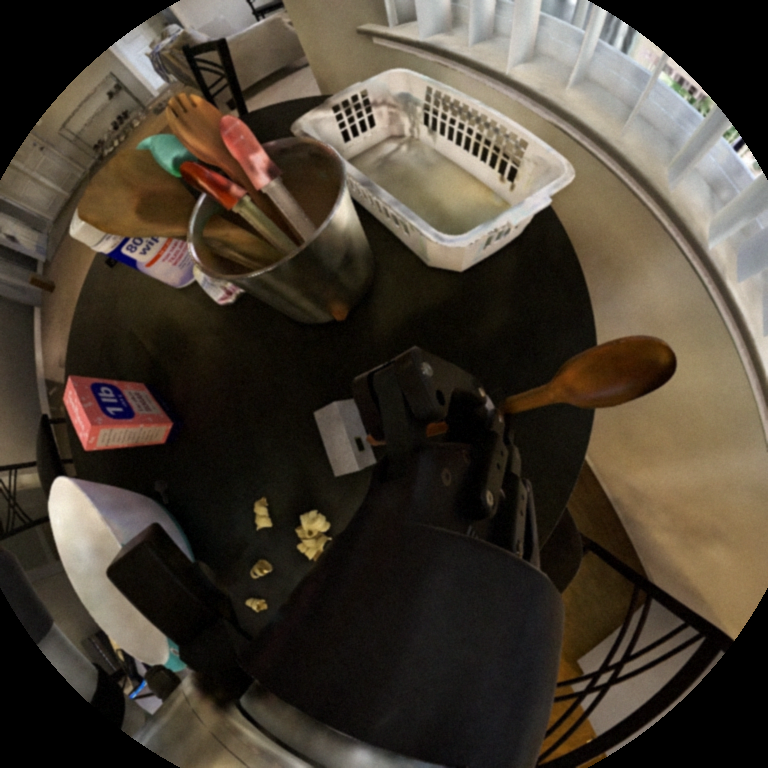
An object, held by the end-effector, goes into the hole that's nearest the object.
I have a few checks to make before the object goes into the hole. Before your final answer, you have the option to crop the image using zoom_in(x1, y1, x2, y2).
zoom_in(330, 400, 430, 500)
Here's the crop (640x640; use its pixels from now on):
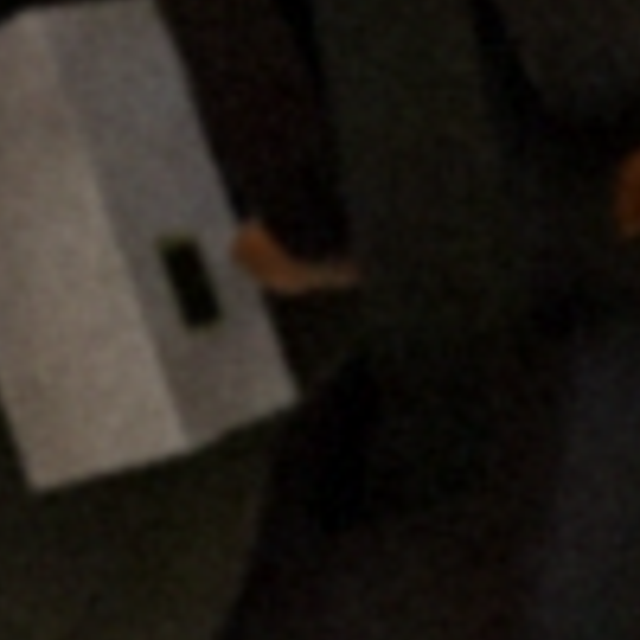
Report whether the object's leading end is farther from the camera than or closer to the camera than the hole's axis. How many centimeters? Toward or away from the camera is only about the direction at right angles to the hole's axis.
0.0 cm
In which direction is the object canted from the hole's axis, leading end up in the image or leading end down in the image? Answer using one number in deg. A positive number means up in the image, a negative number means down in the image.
4
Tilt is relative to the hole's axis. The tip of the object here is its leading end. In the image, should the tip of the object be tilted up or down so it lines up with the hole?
down
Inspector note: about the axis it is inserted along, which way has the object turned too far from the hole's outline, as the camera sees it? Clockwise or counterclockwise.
counterclockwise
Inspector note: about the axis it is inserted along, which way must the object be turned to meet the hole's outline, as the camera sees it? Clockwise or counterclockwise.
clockwise
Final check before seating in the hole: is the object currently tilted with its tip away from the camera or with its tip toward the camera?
It is tilted with its tip 11° away from the camera.
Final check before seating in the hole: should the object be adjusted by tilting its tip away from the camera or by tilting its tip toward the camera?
It should be adjusted by tilting its tip 11° toward the camera.
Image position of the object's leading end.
(252, 257)
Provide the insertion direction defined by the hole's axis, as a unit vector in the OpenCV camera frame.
[-0.75, 0.37, 0.54]
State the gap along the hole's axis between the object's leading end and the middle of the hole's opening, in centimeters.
1.2 cm
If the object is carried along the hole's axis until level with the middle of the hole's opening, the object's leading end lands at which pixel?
(190, 279)
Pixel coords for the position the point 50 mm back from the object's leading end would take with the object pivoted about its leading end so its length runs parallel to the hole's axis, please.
(544, 150)
